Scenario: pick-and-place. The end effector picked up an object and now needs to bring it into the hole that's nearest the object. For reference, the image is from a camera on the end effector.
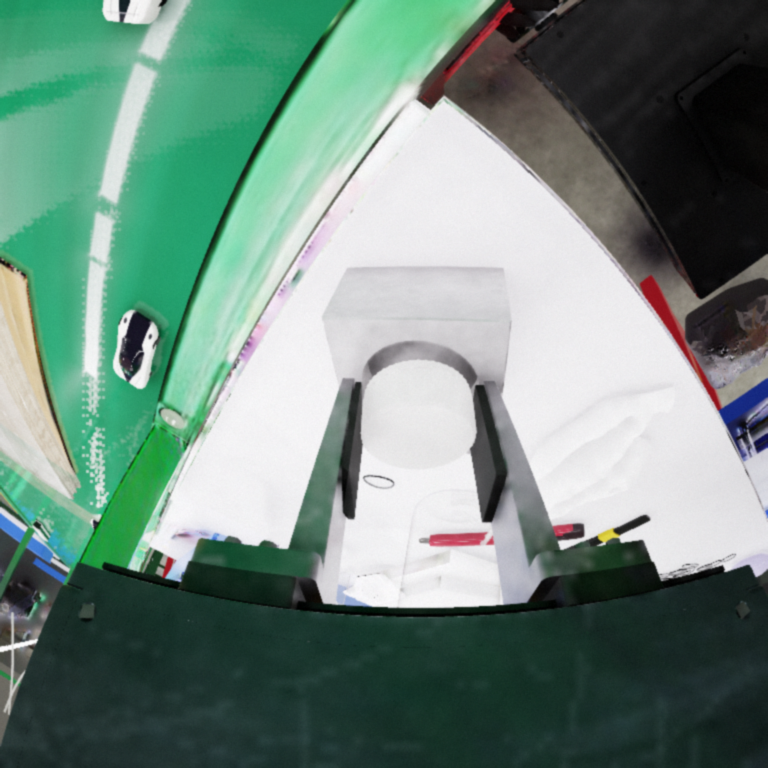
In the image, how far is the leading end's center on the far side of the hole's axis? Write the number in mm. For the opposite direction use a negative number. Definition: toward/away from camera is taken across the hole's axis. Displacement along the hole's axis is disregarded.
2.4
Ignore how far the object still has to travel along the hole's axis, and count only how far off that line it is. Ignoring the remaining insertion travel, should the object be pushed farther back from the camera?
No.
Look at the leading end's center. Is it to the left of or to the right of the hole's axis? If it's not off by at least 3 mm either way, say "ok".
ok
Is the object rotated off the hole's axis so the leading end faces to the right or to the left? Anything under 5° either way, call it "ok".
left
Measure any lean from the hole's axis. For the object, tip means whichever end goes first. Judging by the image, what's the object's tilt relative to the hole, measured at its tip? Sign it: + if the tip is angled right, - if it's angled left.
-8°
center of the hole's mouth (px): (419, 387)
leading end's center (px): (417, 398)
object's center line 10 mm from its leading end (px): (418, 420)
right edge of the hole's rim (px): (478, 396)
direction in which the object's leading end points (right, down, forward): [0.03, -0.72, 0.69]
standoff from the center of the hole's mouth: 3.4 mm
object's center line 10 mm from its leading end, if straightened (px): (414, 419)
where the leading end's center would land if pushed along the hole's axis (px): (418, 392)
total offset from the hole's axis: 2.4 mm
